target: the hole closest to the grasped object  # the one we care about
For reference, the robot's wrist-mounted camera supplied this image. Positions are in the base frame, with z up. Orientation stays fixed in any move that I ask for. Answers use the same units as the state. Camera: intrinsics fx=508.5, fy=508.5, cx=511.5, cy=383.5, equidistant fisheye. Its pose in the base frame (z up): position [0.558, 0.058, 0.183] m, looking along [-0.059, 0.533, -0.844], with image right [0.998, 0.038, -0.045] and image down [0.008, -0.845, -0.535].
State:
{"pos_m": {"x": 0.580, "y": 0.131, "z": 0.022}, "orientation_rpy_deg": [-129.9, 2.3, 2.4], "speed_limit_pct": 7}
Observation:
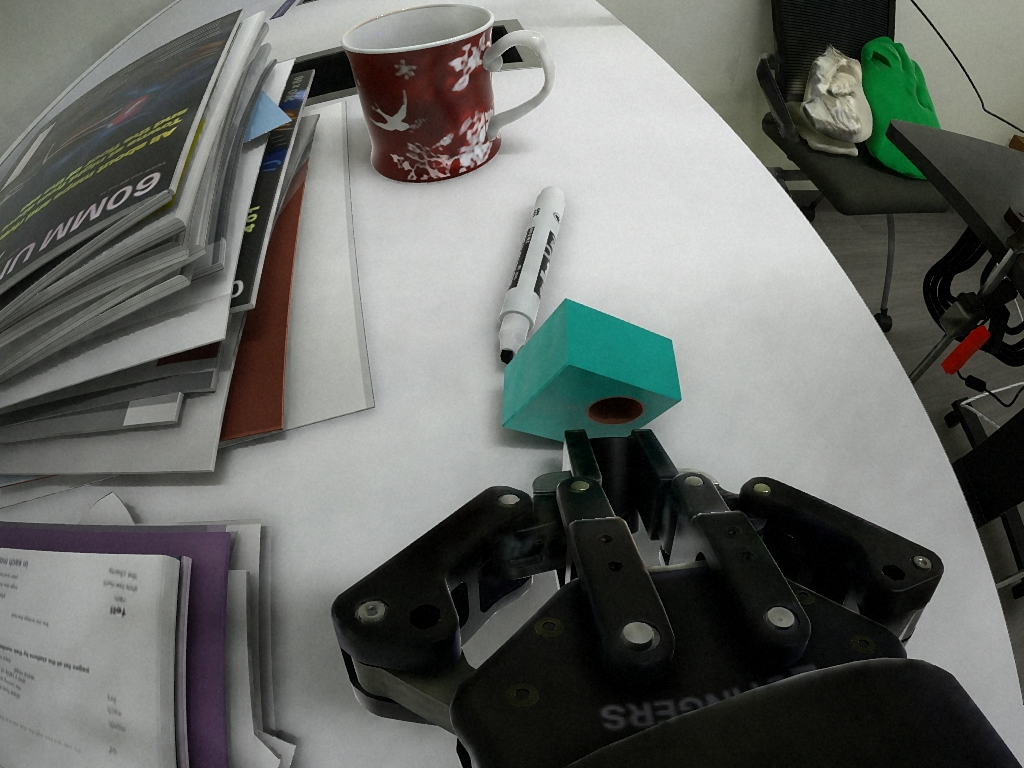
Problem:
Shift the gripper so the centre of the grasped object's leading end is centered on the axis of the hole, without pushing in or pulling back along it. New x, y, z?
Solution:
{"x": 0.582, "y": 0.131, "z": 0.027}
